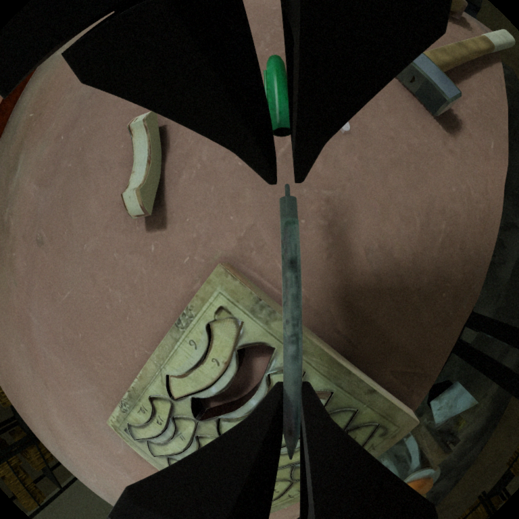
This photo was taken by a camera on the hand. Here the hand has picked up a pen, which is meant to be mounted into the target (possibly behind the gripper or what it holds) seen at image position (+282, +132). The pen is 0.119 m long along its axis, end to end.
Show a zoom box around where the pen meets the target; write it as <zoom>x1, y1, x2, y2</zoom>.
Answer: <zoom>220, 80, 380, 240</zoom>
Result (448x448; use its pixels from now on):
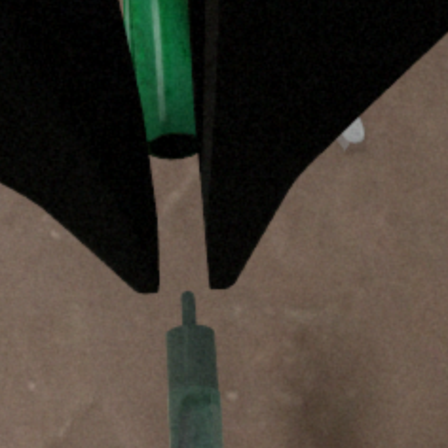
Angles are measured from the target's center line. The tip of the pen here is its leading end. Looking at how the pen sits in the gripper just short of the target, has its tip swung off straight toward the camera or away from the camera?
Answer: Its tip has swung 11° away from the camera.
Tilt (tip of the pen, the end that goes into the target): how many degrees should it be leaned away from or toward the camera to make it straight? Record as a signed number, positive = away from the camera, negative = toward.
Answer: -11°
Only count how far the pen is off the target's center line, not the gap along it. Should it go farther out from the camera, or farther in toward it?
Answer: Farther in toward the camera, 7.5 mm.
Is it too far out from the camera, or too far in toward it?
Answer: Too far out from the camera, 7.5 mm.
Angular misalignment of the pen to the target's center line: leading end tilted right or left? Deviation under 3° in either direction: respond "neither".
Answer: neither
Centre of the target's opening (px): (174, 146)
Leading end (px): (187, 291)
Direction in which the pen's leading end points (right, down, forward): [-0.02, -0.99, 0.16]
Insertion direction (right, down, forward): [-0.04, -1.00, -0.02]
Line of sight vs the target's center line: 61°
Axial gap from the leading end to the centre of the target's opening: 21.0 mm
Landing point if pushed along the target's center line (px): (178, 168)
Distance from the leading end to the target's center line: 7.5 mm
